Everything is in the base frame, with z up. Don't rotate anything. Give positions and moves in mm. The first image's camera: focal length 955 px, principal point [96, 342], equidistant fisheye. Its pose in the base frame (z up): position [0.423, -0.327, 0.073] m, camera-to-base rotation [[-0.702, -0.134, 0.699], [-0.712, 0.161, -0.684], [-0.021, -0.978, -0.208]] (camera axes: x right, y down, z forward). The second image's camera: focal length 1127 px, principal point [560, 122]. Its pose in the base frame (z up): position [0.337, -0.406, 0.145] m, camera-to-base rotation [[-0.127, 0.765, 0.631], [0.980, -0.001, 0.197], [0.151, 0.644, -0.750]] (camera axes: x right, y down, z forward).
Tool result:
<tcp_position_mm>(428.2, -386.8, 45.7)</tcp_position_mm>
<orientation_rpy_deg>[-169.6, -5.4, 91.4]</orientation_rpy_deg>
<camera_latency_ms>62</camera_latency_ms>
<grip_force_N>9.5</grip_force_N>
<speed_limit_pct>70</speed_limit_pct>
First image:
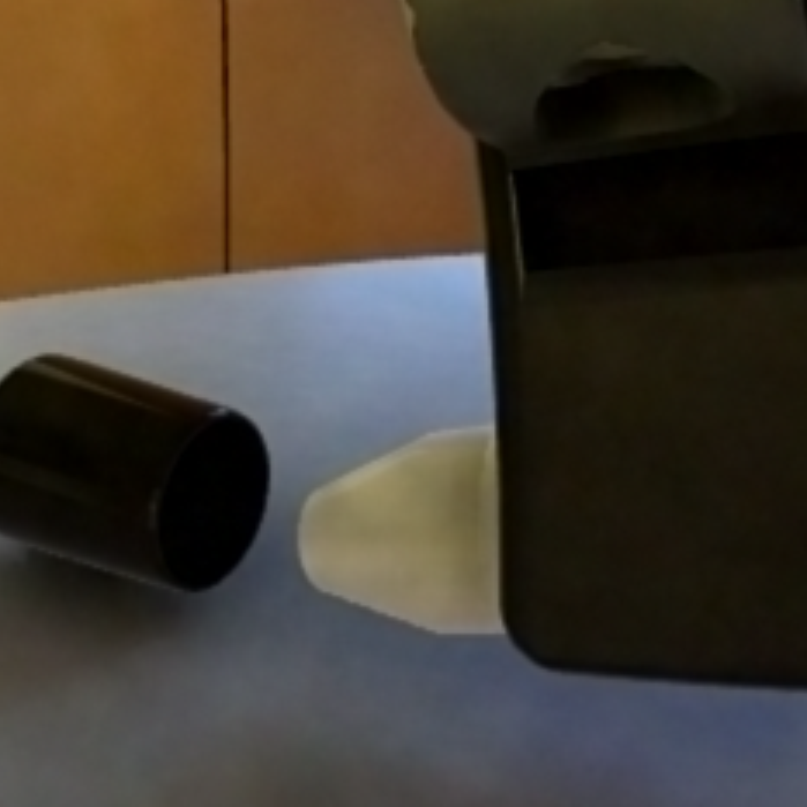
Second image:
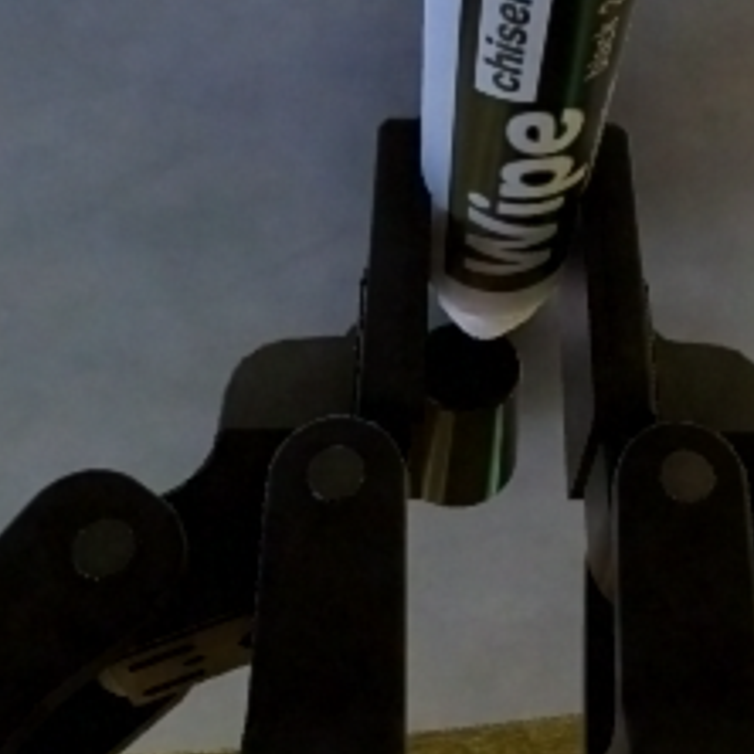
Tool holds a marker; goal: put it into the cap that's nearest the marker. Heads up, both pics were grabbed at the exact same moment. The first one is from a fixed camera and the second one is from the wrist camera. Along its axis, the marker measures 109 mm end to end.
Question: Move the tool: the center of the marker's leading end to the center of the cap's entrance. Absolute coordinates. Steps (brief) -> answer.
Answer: Now at (428.2, -386.8, 45.7)
Move by (12.4, -1.7, -0.7)
x: 428.2 + 12.4 = 440.6
y: -386.8 - 1.7 = -388.5
z: 45.7 - 0.7 = 45.0
Answer: (440.6, -388.5, 45.0)

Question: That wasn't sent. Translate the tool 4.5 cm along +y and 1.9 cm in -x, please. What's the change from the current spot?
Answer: (-19.0, 45.0, 0.0)

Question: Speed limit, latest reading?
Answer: 70%
